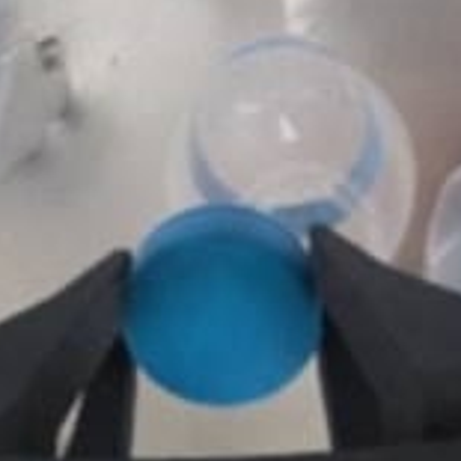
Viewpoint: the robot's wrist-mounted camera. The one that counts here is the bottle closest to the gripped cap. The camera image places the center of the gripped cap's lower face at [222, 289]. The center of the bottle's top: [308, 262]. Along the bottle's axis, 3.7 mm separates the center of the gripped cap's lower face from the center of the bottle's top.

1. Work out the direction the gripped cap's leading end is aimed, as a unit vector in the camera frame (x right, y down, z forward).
[-0.06, -0.16, 0.99]
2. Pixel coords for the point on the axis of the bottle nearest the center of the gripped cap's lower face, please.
[309, 269]
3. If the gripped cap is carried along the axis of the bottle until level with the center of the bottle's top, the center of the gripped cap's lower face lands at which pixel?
[223, 282]
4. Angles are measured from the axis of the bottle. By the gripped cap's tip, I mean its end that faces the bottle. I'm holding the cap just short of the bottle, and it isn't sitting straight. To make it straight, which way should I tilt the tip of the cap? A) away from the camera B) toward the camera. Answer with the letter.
A
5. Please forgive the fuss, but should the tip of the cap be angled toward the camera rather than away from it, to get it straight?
No
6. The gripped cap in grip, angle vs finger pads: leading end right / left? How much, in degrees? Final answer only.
1° right
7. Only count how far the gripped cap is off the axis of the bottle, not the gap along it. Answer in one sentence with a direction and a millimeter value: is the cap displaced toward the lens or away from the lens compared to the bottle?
It is displaced 3 mm away from the lens.
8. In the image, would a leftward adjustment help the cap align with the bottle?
No
